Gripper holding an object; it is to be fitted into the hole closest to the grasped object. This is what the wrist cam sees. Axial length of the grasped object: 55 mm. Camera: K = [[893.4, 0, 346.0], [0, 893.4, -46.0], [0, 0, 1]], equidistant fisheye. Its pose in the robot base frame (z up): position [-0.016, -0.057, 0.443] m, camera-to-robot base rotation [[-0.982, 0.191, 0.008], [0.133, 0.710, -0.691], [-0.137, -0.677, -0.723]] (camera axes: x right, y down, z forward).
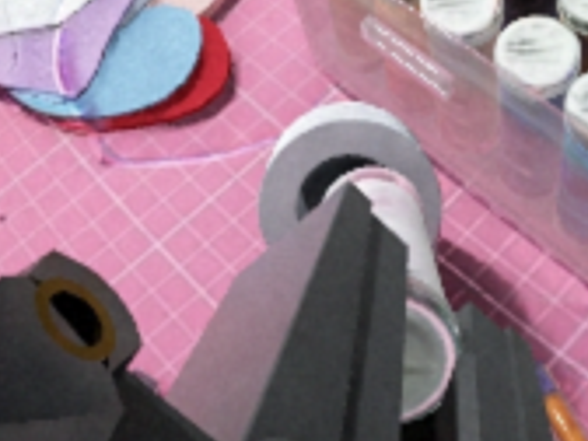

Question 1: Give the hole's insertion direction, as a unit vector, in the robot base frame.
[0.03, -0.66, -0.75]

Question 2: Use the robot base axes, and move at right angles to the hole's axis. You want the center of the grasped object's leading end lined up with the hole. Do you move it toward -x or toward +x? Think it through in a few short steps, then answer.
Move to the right ≈ -3.9 mm, along [-0.98, 0.13, -0.15]
Move toward the bottom of the picture ≈ 0.5 mm, along [0.19, 0.74, -0.64]
x: -3.9 × -0.98 + 0.5 × 0.19 = 3.9 mm
=> +x

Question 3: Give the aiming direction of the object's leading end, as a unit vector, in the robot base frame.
[0.02, -0.71, -0.70]

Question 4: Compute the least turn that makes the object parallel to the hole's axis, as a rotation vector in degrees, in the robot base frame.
[4, 0, 0]

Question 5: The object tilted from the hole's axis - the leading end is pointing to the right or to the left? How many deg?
Hard to tell from this view: probably between 21 deg left and 14 deg right. I'd look again from closer, or from another side.

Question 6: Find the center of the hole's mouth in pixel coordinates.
[350, 209]

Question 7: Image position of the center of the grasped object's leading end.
[371, 217]

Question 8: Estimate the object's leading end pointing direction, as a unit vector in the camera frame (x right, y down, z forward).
[-0.02, -0.03, 1.00]

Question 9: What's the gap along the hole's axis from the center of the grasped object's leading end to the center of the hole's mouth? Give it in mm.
Can't tell exactly from nearly end-on: about 3 to 21 mm. A look from the side would help.

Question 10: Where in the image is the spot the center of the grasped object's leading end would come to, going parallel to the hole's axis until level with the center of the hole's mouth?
[370, 207]
